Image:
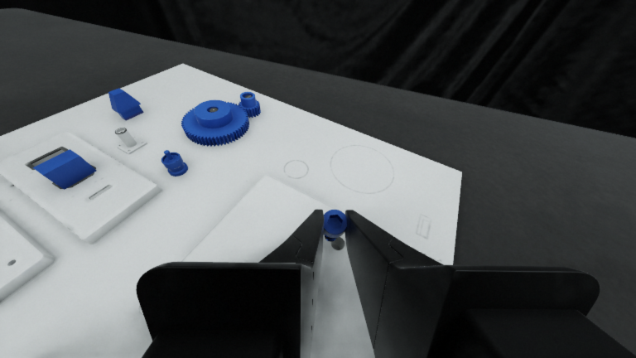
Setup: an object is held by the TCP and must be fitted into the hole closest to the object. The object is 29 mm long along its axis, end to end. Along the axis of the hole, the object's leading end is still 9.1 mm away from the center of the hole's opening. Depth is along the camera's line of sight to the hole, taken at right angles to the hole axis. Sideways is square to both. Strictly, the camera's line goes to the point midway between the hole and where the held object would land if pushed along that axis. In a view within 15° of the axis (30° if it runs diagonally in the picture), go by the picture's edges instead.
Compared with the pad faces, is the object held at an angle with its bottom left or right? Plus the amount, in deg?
Right, 0.8°
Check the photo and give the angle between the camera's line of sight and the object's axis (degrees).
13.8°
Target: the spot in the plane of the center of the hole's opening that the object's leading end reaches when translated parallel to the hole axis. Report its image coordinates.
[328, 240]
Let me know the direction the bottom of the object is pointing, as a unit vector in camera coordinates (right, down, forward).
[-0.02, 0.47, 0.88]
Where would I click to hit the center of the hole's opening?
[337, 243]
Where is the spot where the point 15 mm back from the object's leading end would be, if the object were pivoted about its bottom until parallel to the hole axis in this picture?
[334, 223]
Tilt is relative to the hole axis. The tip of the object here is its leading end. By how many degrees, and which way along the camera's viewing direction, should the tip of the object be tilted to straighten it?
11.2° toward the camera
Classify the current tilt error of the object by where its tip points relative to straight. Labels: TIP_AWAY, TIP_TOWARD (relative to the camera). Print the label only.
TIP_AWAY
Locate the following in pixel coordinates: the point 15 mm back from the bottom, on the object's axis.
[332, 228]
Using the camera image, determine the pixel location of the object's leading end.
[330, 234]
